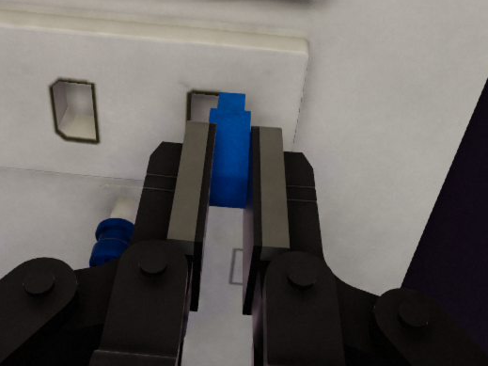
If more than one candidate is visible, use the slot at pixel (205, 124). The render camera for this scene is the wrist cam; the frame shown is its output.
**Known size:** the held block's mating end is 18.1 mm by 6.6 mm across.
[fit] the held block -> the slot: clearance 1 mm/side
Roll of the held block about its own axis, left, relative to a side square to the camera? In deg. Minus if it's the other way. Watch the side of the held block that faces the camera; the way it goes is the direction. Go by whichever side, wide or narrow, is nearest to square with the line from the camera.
2
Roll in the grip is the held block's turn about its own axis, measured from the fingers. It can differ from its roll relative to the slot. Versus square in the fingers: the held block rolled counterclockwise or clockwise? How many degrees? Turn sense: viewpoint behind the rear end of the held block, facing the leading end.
Counterclockwise, 3°
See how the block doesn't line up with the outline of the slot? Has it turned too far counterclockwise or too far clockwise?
counterclockwise
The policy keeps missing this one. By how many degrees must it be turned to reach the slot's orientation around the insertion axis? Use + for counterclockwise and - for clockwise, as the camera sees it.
-3°
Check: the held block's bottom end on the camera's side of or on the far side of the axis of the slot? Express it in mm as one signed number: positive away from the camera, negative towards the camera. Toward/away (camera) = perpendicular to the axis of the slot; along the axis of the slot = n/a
-12.0
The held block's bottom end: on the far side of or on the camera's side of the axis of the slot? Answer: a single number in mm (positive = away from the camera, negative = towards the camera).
-12.0
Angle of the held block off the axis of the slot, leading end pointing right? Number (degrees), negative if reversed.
0
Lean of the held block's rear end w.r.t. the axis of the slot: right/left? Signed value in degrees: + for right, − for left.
0
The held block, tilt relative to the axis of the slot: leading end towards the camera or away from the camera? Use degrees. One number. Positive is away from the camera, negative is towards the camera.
0
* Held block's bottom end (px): (231, 121)
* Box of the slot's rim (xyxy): [188, 93, 222, 152]
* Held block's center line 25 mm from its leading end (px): (226, 190)
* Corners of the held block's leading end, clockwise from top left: (219, 91), (245, 92), (242, 149), (218, 147)
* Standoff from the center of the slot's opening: 12.8 mm
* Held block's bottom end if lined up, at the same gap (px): (201, 154)
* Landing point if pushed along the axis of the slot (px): (233, 92)
